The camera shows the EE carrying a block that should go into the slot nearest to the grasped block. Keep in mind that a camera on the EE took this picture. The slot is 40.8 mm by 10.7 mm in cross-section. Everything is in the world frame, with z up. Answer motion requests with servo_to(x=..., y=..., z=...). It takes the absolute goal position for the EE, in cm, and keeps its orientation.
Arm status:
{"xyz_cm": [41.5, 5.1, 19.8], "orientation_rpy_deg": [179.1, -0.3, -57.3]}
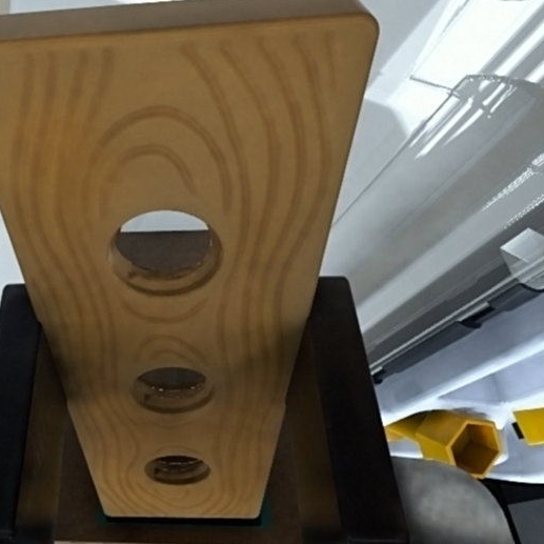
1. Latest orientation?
[179.1, -0.3, -57.3]

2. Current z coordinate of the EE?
19.8 cm

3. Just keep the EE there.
servo_to(x=41.5, y=5.1, z=19.8)
